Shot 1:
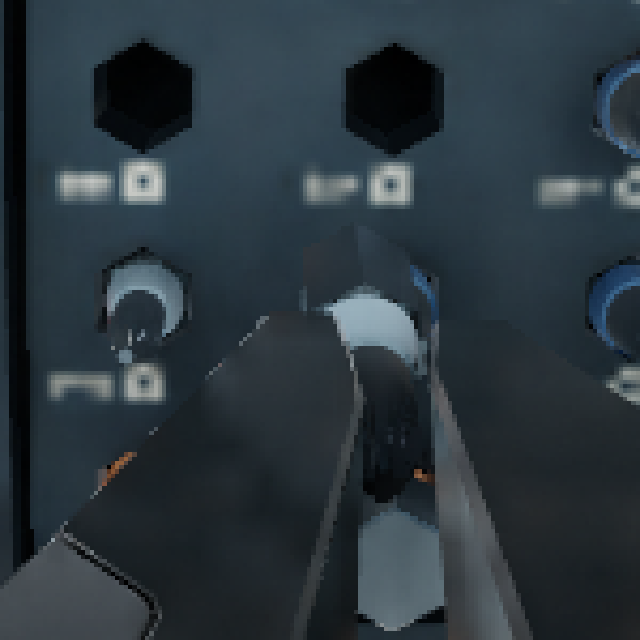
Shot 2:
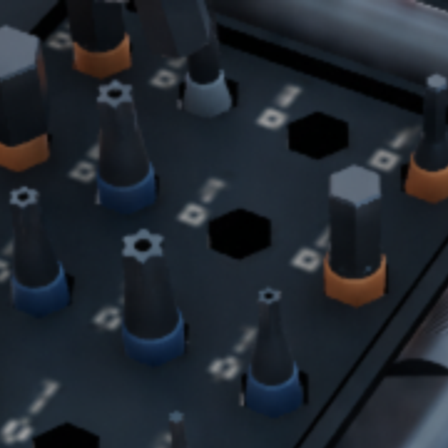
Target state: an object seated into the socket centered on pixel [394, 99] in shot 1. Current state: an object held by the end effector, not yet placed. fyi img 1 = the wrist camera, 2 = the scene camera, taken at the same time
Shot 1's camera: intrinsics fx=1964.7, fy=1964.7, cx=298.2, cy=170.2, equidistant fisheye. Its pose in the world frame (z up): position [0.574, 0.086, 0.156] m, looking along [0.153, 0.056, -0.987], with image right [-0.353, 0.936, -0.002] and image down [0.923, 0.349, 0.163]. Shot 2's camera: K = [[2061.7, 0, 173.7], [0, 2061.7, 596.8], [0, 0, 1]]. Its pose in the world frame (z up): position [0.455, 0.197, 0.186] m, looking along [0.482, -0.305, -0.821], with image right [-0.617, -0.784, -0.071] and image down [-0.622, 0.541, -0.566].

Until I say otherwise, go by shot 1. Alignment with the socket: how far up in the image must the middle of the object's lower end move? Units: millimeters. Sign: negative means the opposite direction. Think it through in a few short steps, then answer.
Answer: Leading end at (352, 273), socket at (394, 99)
Gap along the axis ≈ 22.0 mm
Pushed straight in, it lands at (345, 208)
Its miss has a component of 108.8 px down in the image
Scale that way ≈ 13.81 px/mm
Offset = 108.8 / 13.81 = 7.9 mm
Answer: 7.9
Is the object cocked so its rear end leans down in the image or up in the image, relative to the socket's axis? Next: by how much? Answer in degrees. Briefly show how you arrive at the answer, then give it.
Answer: Leading end at (352, 273)
20 mm back along its center line: (375, 432)
If it were straight, that would be at (362, 358)
The difference has a component of 76.7 px down in the image
At about 18.7 px/mm, that's 76.7 / 18.7 = 4.1 mm
Its rear end leans asin(4.1 / 20) = 12° that way, so its leading end points up in the image
Answer: 12° down
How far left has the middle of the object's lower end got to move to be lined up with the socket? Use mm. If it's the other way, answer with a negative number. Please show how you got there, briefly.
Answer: Leading end at (352, 273), socket at (394, 99)
Gap along the axis ≈ 22.0 mm
Pushed straight in, it lands at (345, 208)
Its miss has a component of 49.2 px left
Scale that way ≈ 13.97 px/mm
Offset = 49.2 / 13.97 = 3.5 mm
Answer: -3.5
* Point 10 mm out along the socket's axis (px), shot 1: (401, 118)
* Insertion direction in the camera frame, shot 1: [0.00, -0.16, 0.99]
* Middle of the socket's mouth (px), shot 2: (239, 234)
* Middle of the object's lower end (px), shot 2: (182, 41)
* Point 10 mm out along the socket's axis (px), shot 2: (235, 169)
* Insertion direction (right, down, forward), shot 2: [0.07, 0.57, 0.82]
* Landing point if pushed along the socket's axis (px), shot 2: (195, 191)
